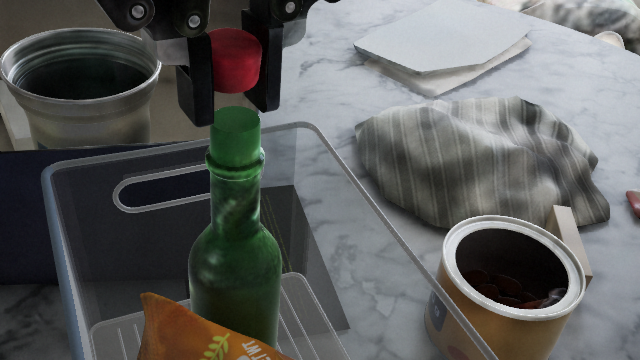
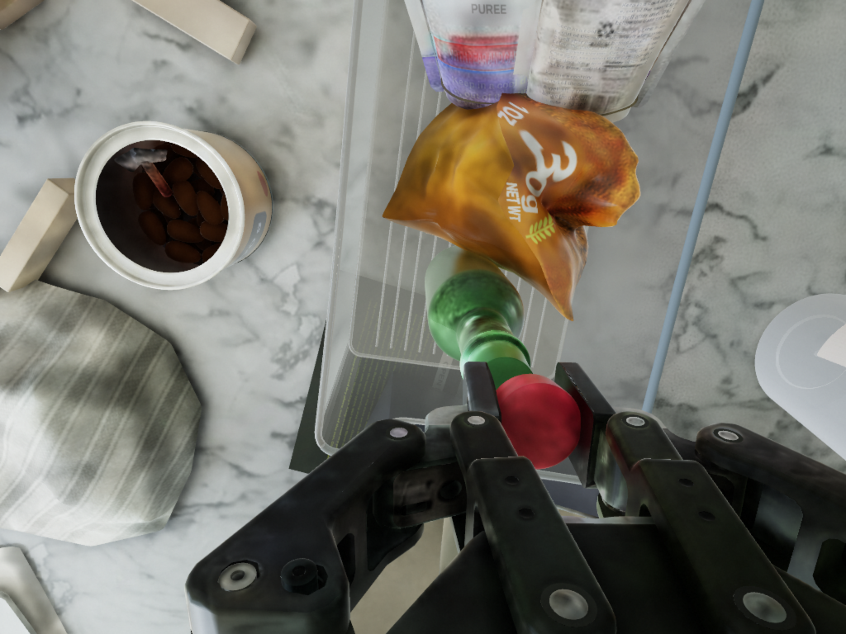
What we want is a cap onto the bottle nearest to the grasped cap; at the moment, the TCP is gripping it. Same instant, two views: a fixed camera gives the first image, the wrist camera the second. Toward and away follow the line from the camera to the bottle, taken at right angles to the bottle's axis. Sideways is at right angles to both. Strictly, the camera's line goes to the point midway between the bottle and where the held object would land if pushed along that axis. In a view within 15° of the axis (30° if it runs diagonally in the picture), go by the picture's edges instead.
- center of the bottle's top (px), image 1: x=235, y=118
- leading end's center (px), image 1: x=228, y=74
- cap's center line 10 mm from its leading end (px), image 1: x=229, y=53
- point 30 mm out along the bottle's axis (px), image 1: x=235, y=53
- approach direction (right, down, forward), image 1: [-0.09, 0.79, 0.61]
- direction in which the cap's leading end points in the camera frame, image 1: [-0.16, 0.67, 0.72]
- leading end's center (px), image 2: x=528, y=413
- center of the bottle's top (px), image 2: x=503, y=386
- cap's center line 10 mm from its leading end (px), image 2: x=536, y=423
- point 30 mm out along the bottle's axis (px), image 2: x=521, y=429
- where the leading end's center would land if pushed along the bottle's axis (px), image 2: x=514, y=384
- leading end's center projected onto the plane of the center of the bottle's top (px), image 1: x=228, y=121

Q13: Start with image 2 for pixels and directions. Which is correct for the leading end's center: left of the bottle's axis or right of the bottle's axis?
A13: right

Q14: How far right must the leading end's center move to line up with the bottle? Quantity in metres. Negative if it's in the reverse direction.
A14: -0.0036

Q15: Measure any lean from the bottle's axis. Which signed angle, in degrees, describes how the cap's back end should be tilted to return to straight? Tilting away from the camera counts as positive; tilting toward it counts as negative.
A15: +8.7°

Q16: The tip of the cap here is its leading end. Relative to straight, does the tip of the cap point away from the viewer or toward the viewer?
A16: away

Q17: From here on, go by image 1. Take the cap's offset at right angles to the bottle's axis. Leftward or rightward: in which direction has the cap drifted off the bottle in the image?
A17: Leftward

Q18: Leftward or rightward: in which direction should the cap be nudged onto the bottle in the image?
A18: Rightward

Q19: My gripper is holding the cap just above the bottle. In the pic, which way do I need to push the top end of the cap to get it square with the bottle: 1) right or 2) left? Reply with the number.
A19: 2
